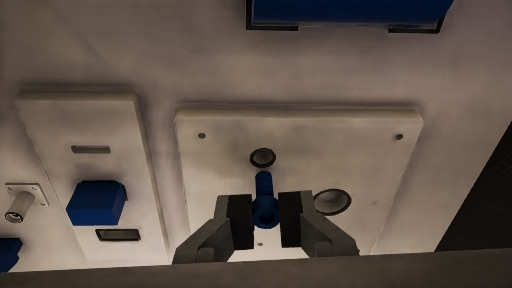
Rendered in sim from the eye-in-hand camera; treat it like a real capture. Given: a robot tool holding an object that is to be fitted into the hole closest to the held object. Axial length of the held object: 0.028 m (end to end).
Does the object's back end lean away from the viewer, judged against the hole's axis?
No

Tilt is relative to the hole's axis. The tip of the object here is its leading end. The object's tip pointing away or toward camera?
away

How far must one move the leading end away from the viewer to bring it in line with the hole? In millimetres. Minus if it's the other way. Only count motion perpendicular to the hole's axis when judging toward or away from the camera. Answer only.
-10

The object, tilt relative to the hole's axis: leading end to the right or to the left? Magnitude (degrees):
0 degrees
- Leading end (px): [263, 177]
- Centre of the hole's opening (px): [262, 158]
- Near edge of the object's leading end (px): [263, 170]
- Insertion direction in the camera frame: [-0.03, -0.64, 0.77]
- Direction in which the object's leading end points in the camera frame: [-0.02, -0.55, 0.83]
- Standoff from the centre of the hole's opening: 3 mm
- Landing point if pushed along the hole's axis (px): [263, 173]
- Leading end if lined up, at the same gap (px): [263, 162]
